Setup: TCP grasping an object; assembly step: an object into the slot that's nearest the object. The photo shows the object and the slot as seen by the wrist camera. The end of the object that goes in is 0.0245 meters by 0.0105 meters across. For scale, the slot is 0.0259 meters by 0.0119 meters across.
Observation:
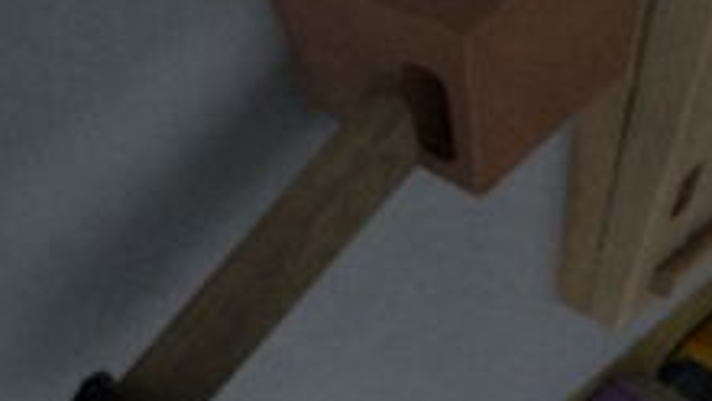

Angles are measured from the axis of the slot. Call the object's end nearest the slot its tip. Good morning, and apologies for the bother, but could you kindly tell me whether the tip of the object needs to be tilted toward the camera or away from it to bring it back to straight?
Toward

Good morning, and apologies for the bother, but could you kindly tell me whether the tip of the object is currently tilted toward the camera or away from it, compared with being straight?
Away

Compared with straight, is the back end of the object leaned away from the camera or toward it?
Toward the camera

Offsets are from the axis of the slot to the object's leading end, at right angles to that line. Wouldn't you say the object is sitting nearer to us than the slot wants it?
No

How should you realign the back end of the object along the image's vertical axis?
Tilt it up

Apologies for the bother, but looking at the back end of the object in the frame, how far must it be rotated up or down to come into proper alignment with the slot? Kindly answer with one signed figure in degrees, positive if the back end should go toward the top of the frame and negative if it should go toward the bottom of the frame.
+7°
